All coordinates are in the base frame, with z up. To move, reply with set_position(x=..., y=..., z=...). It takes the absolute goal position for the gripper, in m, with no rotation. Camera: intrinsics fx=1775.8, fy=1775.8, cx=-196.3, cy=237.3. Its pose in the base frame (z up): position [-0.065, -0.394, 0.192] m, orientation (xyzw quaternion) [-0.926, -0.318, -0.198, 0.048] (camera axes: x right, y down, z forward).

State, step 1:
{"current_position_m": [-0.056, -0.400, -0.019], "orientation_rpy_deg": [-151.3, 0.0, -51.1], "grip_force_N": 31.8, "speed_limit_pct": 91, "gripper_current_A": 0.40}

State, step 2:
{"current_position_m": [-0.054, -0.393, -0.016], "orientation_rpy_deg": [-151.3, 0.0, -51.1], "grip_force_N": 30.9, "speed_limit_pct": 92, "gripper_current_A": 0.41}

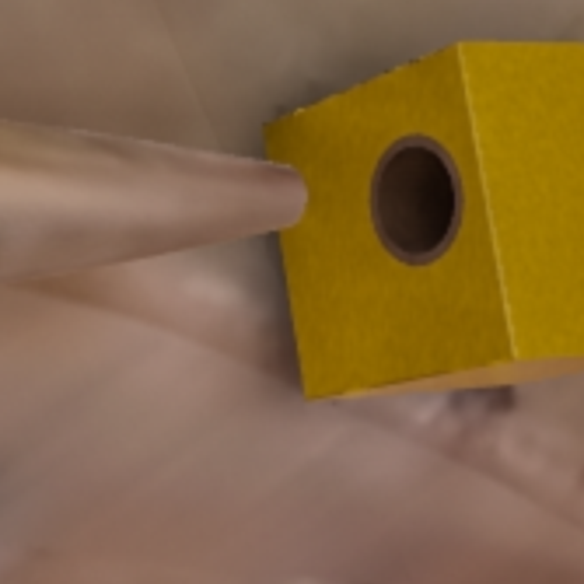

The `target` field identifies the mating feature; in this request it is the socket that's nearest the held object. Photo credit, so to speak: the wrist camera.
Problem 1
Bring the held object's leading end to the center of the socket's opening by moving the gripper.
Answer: set_position(x=-0.032, y=-0.377, z=-0.023)
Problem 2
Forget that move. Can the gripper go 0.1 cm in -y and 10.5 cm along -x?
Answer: set_position(x=-0.159, y=-0.394, z=-0.016)
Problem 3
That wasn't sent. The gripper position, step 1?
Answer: [-0.056, -0.400, -0.019]
